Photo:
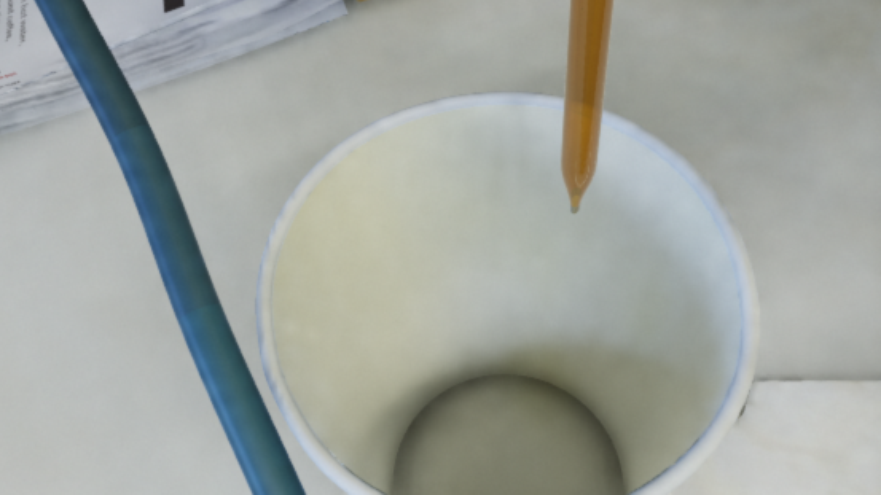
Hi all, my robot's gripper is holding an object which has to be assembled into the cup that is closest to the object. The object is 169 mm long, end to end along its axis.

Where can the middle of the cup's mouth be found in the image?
[496, 283]
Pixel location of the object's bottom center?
[575, 204]
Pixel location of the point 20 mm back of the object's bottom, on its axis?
[581, 126]
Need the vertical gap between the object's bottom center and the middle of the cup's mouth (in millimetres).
16
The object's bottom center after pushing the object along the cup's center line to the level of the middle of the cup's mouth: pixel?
[571, 254]
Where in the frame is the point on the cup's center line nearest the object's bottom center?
[494, 235]
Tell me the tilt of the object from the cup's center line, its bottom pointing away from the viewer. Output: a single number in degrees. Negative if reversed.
-2
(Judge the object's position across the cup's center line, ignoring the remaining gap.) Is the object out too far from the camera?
Yes
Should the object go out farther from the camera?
No
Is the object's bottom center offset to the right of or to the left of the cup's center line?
right
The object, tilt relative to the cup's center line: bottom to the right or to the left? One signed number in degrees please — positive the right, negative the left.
0
